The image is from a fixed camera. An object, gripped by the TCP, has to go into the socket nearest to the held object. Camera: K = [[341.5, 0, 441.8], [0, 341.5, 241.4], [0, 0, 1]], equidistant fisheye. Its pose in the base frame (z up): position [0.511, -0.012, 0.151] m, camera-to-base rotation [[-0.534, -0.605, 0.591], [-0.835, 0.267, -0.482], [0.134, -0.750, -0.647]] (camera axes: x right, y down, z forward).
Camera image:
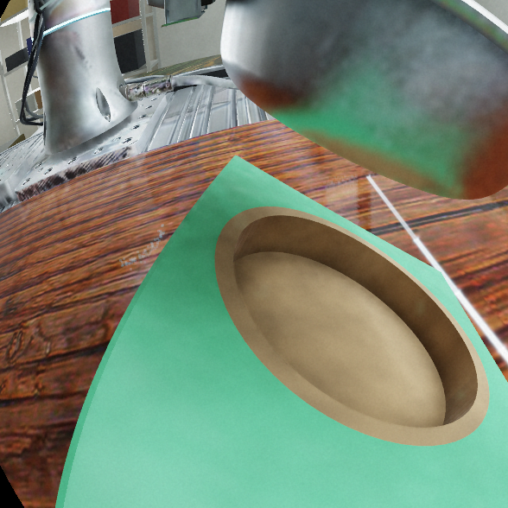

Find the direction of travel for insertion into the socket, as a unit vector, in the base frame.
[-0.01, 0.63, -0.78]

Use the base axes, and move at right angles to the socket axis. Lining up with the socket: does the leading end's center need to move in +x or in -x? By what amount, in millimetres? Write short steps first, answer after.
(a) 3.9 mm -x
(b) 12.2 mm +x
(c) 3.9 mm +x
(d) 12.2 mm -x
Move right ≈ 25.0 mm, along [-0.64, -0.61, -0.47]
Move away from the camera ≈ 5.0 mm, along [0.77, -0.49, -0.41]
x: 25.0 × -0.64 + 5.0 × 0.77 = -12.2 mm
Final answer: d

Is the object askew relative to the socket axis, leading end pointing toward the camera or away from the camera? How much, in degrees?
8 deg away

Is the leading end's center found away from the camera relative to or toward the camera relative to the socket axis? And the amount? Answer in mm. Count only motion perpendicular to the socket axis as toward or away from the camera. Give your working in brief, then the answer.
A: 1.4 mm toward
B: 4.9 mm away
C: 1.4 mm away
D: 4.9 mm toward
Leading end at (355, 125), socket at (368, 304)
Gap along the axis ≈ 32.1 mm
Pushed straight in, it lands at (274, 249)
Its miss has a component of 10.2 px toward the camera
Scale that way ≈ 2.07 px/mm
Offset = 10.2 / 2.07 = 4.9 mm
Final answer: D

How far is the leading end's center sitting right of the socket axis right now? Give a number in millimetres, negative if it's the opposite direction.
-25.0

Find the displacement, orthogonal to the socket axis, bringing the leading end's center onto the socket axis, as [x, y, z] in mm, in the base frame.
[-12.1, -17.6, -13.9]

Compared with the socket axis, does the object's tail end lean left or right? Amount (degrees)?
6 deg left

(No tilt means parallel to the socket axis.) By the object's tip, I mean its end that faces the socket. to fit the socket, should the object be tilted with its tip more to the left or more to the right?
left

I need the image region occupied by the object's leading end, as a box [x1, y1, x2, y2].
[222, 67, 473, 206]

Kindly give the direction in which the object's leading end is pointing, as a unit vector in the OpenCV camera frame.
[-0.53, 0.77, 0.34]

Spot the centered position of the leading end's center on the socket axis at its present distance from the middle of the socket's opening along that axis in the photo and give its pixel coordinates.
(453, 196)

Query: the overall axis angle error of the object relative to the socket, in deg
10
